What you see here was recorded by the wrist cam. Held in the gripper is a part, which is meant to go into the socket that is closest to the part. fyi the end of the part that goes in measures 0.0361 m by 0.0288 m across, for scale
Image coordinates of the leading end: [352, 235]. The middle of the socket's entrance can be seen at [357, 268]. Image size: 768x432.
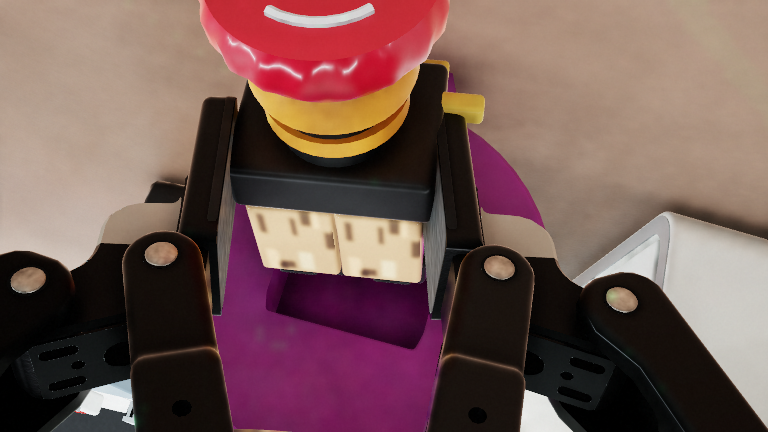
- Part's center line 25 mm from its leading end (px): [345, 175]
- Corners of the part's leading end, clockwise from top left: [286, 186], [433, 200], [423, 287], [267, 271]
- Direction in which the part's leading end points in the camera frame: [0.02, 0.52, 0.86]
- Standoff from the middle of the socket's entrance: 4.1 mm
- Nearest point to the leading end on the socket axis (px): [356, 263]
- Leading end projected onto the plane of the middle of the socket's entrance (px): [353, 241]
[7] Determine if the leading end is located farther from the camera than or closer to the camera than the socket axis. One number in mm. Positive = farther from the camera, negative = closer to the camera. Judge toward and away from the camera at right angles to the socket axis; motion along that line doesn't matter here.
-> 6.9
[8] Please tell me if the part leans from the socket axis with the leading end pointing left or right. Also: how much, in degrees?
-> 0°
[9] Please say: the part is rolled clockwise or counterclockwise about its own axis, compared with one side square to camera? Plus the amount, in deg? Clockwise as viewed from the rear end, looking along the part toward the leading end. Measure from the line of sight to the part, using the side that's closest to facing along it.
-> 14° clockwise
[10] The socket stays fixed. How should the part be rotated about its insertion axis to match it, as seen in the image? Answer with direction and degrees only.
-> clockwise 8 degrees
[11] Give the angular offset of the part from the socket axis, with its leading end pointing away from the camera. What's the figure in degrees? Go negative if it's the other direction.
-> -10
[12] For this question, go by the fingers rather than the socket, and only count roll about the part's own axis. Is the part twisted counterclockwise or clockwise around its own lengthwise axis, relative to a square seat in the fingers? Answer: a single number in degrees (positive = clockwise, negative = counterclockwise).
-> 8
